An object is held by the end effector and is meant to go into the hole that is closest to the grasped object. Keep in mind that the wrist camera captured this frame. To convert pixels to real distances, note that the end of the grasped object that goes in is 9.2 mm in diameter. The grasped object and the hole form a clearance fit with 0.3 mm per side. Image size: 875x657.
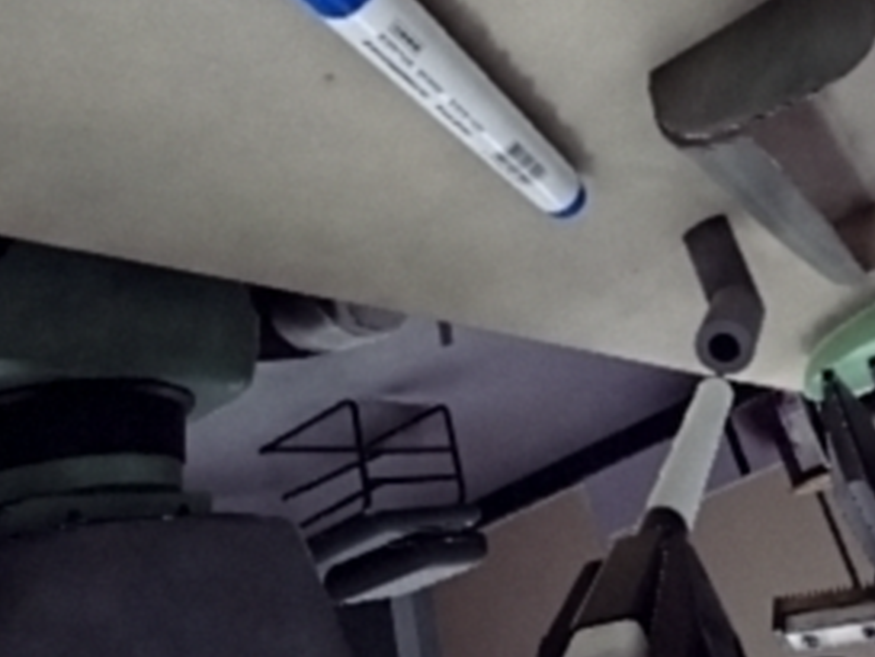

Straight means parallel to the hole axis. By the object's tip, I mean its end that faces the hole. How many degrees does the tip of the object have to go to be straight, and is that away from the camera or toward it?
6°, toward the camera
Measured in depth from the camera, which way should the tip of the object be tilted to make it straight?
Toward the camera
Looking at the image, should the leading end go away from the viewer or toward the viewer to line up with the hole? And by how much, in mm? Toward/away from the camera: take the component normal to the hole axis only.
0.3 mm toward
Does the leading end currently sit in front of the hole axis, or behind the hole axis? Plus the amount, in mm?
0.3 mm behind
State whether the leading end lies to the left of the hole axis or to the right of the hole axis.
Right
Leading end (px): [718, 386]
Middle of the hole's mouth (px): [724, 347]
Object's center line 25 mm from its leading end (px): [704, 423]
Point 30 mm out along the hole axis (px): [707, 393]
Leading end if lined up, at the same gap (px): [711, 382]
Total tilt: 6°
